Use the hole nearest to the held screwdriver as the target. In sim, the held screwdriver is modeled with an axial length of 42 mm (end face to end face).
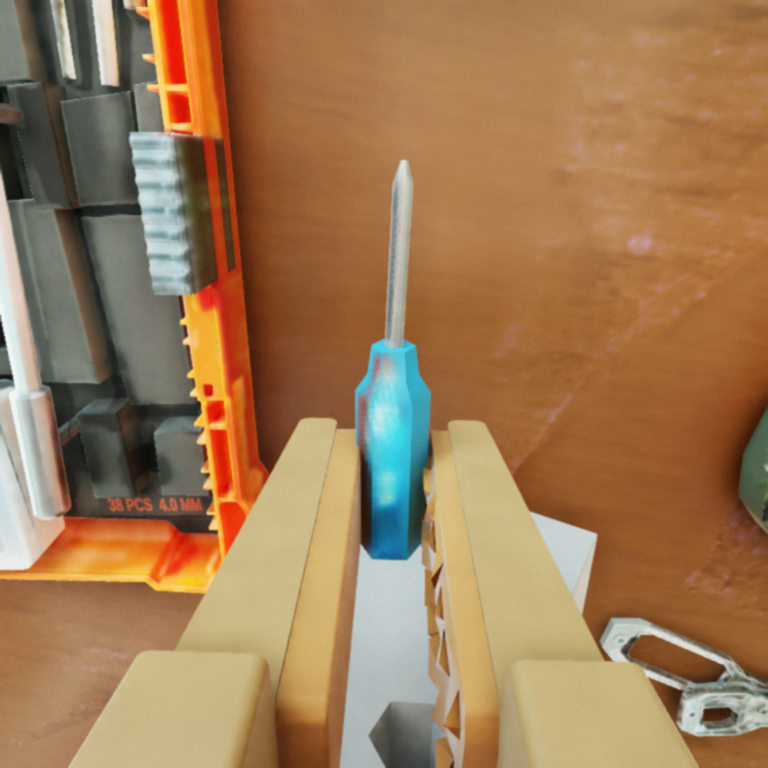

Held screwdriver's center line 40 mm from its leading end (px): (396, 183)
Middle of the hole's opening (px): (413, 738)
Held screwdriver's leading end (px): (390, 545)
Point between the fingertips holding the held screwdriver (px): (391, 472)
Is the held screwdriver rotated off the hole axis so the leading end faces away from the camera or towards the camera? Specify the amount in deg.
Away, 1°
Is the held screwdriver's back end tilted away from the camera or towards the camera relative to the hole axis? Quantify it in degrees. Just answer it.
Towards, 1°
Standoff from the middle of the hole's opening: 29.7 mm
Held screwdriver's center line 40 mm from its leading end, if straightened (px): (395, 182)
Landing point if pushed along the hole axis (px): (387, 718)
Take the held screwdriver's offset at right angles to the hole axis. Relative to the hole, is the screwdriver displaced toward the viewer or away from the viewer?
Away from the viewer
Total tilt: 1°
